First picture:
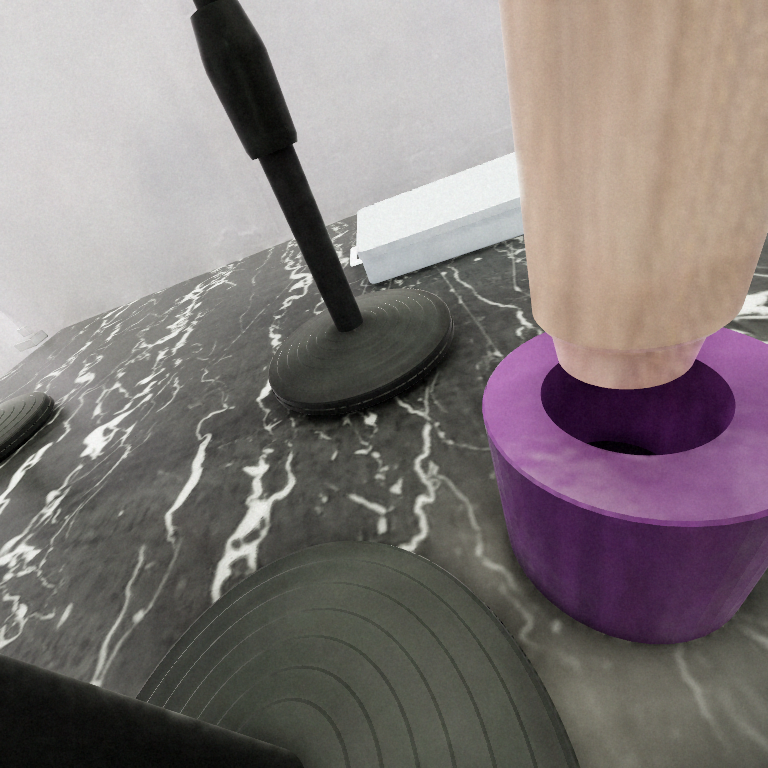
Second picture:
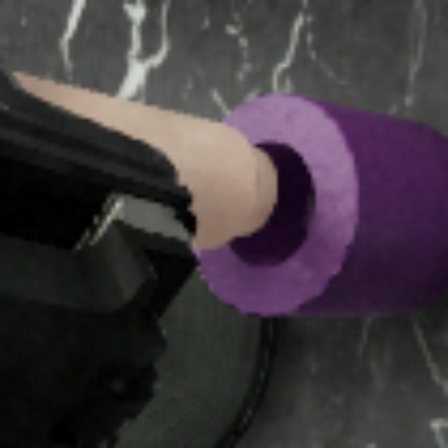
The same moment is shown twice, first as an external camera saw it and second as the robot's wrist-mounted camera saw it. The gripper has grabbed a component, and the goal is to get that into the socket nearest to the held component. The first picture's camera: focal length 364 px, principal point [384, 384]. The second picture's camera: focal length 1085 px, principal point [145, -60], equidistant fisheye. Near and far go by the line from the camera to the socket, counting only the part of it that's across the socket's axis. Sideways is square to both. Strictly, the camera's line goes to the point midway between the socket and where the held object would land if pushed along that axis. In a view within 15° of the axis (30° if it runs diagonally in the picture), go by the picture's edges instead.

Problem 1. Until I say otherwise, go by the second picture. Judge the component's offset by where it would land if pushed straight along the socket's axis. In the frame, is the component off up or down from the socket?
up

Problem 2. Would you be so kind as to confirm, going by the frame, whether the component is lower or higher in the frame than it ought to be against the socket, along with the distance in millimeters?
Higher, 3 mm

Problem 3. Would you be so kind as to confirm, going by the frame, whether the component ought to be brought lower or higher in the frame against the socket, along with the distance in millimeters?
Lower, 3 mm
